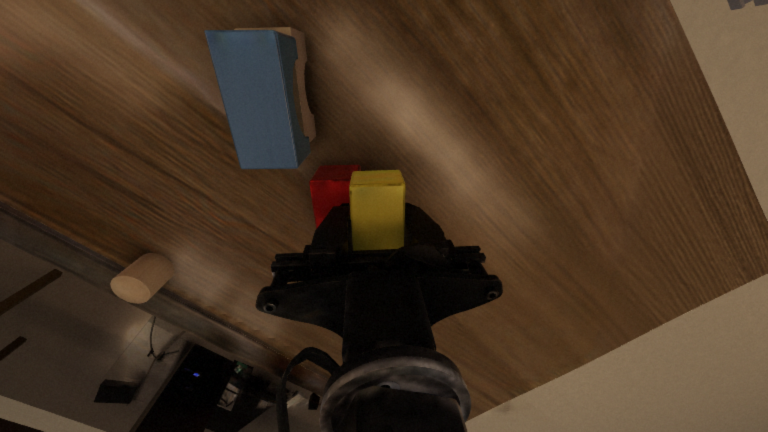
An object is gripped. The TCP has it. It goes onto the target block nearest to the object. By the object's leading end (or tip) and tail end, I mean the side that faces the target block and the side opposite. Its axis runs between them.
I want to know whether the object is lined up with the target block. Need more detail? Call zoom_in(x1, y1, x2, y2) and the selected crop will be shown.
zoom_in(260, 90, 500, 330)
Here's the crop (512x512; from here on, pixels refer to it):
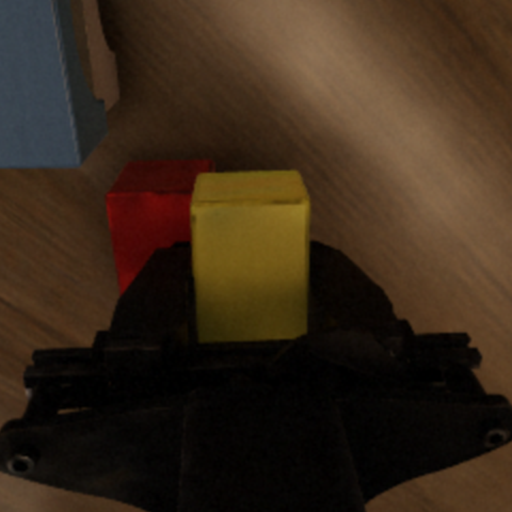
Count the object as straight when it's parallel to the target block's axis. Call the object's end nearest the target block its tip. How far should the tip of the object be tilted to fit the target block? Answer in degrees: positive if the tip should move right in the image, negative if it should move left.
+3°
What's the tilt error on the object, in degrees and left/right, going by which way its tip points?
3° left
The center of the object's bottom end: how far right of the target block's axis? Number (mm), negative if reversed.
25
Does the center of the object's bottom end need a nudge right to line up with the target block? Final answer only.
no
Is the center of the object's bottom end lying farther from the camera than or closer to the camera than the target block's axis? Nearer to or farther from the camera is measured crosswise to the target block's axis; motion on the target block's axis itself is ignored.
closer
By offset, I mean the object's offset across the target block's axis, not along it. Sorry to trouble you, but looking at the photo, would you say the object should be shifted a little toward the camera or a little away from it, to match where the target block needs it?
away
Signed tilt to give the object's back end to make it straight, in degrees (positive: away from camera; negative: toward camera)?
+5°
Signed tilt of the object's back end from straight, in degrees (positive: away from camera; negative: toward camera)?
-5°
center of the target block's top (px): (164, 282)
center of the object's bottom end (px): (248, 269)
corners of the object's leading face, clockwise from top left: (194, 171), (299, 169), (295, 354), (203, 357)
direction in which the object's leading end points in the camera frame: [-0.07, -0.39, 0.92]
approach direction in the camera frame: [0.00, -0.47, 0.88]
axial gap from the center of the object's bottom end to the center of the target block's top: 7 mm
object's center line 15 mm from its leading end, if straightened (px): (247, 294)
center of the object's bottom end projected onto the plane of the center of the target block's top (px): (249, 258)
